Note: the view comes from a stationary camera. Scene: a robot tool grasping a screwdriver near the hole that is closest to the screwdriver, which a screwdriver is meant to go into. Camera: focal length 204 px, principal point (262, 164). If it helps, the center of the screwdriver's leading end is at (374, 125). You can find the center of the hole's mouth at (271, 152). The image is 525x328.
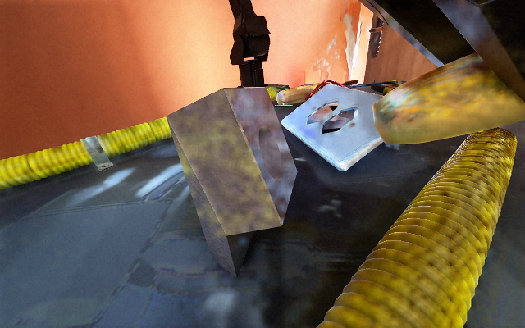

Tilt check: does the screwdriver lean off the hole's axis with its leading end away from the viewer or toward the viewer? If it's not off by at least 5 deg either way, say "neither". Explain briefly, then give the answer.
If it were straight, the screwdriver would be seen about 99° from end-on
It's seen about 99° from end-on
Its tail end leans 99 - 99 = 0°
=> neither
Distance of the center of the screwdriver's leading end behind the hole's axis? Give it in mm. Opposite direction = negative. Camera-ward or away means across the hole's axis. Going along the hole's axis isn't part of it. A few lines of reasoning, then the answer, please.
Leading end at (374, 125), hole at (271, 152)
Gap along the axis ≈ 35.4 mm
Pushed straight in, it lands at (270, 157)
Its miss has a component of 2.6 px toward the viewer
Scale that way ≈ 0.82 px/mm
Offset = 2.6 / 0.82 = 3.2 mm
=> -3.2
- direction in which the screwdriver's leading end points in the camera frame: [-0.89, 0.28, 0.36]
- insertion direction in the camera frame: [-0.89, 0.27, 0.36]
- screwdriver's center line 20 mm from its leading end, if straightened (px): (454, 100)
